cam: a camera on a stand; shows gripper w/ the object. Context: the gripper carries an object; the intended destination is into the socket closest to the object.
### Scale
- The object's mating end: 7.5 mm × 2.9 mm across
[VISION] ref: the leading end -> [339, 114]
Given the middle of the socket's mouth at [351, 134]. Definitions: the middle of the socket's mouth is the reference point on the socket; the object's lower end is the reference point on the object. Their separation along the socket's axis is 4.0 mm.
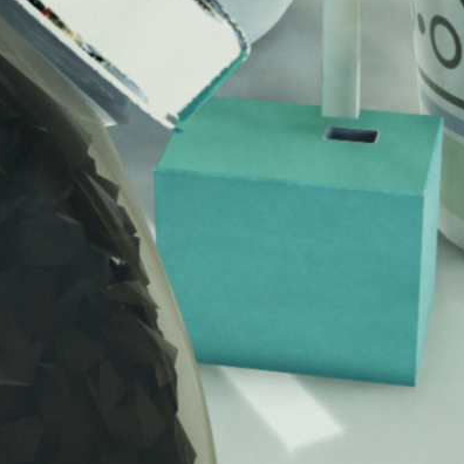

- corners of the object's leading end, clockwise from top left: [322, 110], [359, 113], [357, 118], [320, 116]
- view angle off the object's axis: 67°
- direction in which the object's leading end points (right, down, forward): [0.00, 0.89, 0.46]
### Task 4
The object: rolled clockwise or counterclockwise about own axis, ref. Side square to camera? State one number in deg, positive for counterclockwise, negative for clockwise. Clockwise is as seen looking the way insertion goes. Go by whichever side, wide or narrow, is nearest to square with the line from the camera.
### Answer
-8
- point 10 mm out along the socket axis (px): [352, 89]
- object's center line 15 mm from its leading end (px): [341, 43]
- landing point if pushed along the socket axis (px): [339, 132]
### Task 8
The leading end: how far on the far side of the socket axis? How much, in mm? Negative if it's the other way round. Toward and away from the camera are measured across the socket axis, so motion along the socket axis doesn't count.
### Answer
+0.8
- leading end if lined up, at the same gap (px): [352, 116]
